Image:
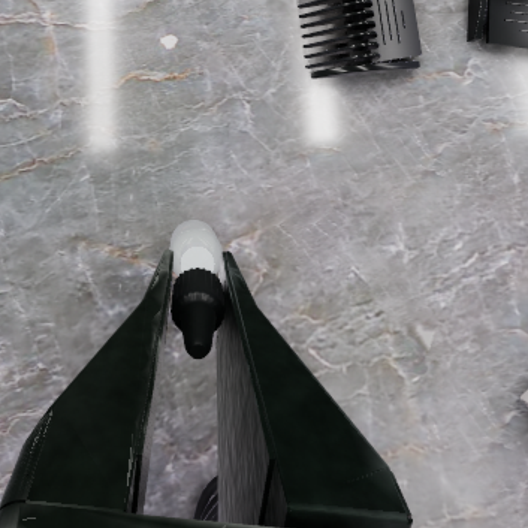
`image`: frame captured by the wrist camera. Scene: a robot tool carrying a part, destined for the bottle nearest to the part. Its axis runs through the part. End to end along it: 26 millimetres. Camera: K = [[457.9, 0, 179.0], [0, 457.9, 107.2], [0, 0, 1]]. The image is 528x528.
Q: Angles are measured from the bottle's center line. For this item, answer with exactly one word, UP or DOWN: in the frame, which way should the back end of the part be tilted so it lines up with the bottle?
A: UP
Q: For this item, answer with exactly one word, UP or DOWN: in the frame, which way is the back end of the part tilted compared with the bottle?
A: DOWN
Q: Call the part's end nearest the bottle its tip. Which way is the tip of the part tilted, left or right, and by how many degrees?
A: Right, 2 degrees
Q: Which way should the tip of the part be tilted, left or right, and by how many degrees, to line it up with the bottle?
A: Left, 2 degrees
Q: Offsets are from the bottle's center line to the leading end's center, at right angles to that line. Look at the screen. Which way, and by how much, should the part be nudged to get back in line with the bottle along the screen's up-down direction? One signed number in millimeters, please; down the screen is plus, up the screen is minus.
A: -4 mm
